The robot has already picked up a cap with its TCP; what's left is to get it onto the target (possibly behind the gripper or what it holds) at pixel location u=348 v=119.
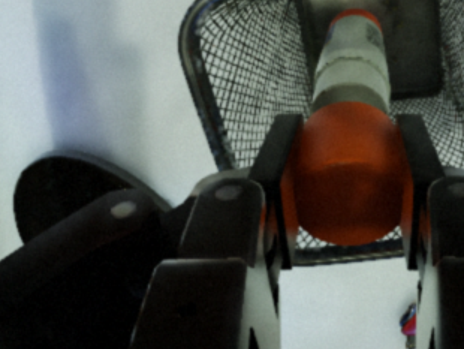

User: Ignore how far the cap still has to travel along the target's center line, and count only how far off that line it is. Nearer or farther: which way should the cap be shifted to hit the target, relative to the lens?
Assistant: Nearer

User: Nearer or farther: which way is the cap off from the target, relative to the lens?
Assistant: Farther

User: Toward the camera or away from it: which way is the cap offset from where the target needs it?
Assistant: Away

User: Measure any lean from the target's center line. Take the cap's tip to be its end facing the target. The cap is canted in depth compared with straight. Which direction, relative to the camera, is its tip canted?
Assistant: Toward the camera
